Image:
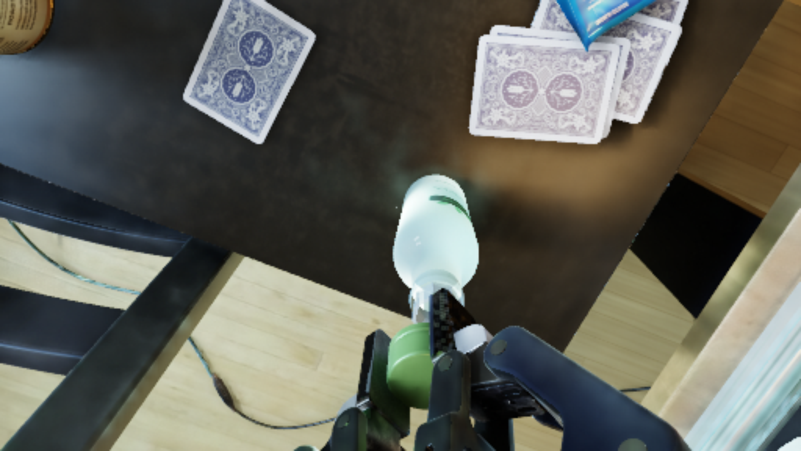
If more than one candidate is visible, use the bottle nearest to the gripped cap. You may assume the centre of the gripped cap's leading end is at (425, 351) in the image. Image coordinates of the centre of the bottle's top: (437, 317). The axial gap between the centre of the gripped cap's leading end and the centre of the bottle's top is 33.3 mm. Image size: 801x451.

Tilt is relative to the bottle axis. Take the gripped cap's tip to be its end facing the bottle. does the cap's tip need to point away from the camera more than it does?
yes
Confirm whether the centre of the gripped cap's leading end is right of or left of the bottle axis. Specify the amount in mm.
left, 4.7 mm
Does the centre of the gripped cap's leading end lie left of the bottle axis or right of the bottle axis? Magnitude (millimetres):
left, 4.7 mm
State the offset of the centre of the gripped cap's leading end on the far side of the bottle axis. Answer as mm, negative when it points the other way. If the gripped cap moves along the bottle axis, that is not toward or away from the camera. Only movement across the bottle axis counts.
-5.4
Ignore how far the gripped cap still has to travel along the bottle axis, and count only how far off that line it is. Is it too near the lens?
Yes
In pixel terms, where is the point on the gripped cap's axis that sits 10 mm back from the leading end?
(425, 370)
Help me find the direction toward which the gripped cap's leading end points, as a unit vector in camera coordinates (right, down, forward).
[0.04, -0.45, 0.89]
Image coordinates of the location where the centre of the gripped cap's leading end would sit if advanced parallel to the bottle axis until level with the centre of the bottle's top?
(426, 306)
